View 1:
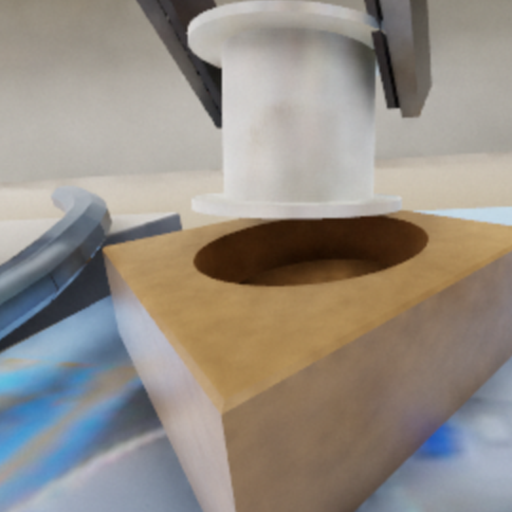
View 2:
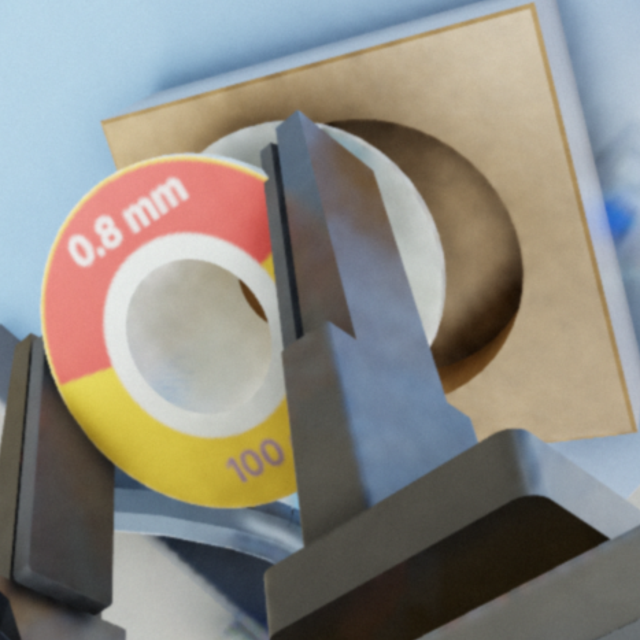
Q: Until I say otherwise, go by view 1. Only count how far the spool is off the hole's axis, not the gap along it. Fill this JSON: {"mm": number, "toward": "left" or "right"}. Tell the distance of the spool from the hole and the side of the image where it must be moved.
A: {"mm": 2.4, "toward": "right"}
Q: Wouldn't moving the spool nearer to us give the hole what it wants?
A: Yes
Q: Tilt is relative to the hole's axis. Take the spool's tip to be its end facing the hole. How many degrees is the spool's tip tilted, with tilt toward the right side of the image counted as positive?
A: -5°
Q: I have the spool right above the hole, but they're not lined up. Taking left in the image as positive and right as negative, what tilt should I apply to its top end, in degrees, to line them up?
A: 5°
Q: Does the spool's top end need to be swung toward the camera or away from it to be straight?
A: The top end needs to be swung toward the camera.
